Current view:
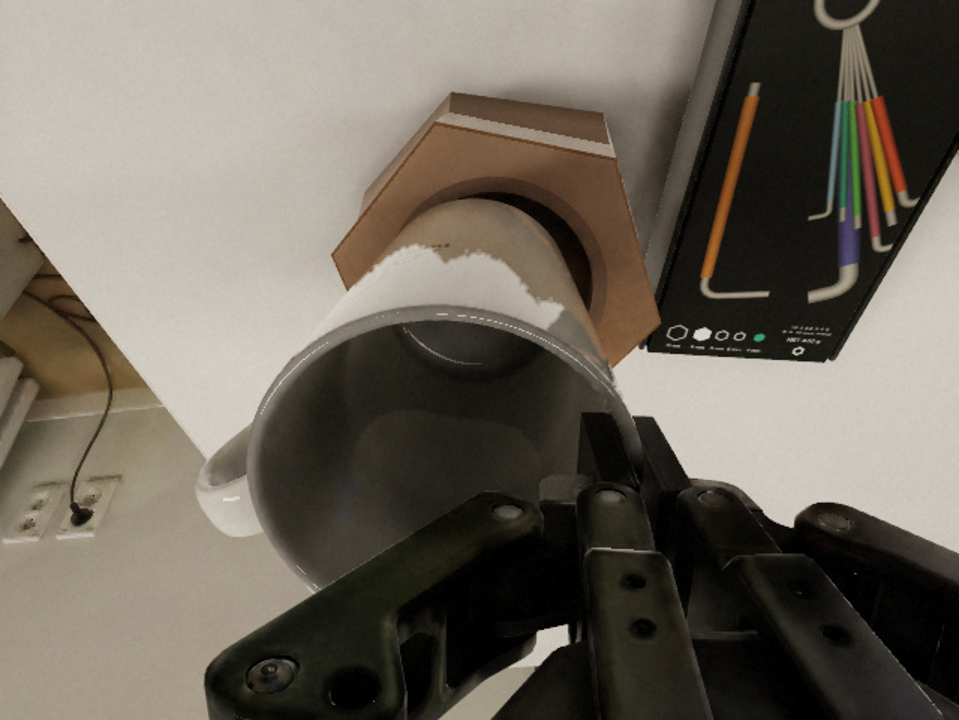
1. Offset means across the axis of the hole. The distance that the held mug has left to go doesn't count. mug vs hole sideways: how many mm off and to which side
6.9 mm, left
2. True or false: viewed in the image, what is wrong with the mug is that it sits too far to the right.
False
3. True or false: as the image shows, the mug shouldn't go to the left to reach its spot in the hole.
True
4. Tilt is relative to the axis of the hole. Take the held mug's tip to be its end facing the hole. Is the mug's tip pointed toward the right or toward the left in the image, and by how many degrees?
Toward the left, 4°
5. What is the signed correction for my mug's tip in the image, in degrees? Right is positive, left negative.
4°
